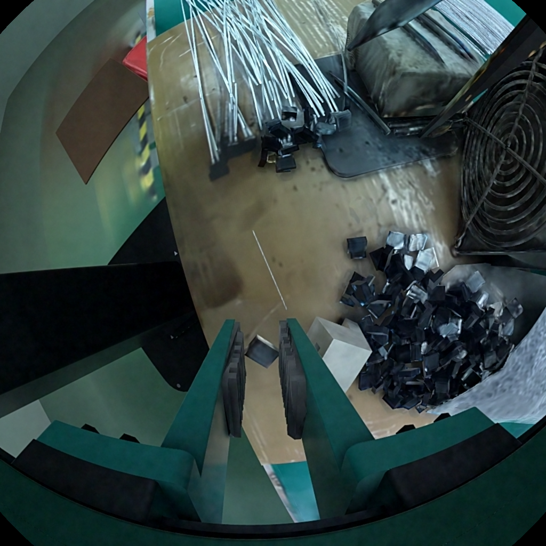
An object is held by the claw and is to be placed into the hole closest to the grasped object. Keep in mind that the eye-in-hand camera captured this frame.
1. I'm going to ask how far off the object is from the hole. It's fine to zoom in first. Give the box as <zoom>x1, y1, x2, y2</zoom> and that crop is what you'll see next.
<zoom>210, 310, 350, 450</zoom>
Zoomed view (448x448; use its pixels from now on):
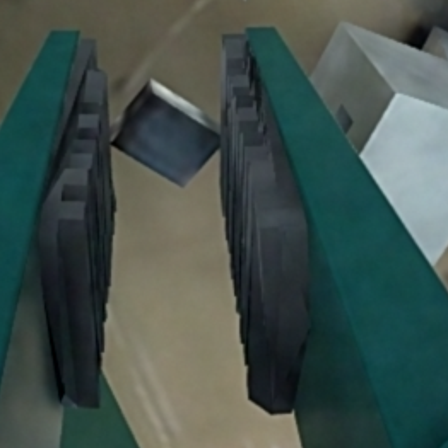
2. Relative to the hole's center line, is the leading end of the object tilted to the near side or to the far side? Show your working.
If it were straight, the object would be seen about 70° from end-on
It's seen about 66° from end-on
Its tail end leans 70 - 66 = 4° to the near side, so its leading end points to the far side
=> far side
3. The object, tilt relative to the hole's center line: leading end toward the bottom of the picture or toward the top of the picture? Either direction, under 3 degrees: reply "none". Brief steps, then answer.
Leading end at [202, 156]
10 mm back along its center line: [147, 121]
If it were straight, that would be at [138, 135]
The difference has a component of 15.5 px toward the top of the picture
At about 7.0 px/mm, that's 15.5 / 7.0 = 2.2 mm
Its tail end leans asin(2.2 / 10) = 13° that way, so its leading end points toward the bottom of the picture
=> down
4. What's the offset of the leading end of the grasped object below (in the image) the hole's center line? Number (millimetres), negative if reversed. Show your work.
Leading end at [202, 156], hole at [329, 142]
Gap along the axis ≈ 18.9 mm
Pushed straight in, it lands at [314, 189]
Its miss has a component of 49.2 px toward the bottom of the picture
Scale that way ≈ 6.46 px/mm
Offset = 49.2 / 6.46 = 7.6 mm
=> +7.6
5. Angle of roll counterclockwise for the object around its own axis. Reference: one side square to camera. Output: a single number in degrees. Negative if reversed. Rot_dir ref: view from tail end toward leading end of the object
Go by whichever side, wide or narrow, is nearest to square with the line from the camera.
-21
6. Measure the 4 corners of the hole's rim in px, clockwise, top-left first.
[341, 103], [353, 121], [317, 182], [307, 162]
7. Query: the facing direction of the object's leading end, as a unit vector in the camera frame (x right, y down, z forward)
[0.78, 0.59, 0.22]
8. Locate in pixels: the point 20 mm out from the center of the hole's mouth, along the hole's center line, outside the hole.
[213, 104]
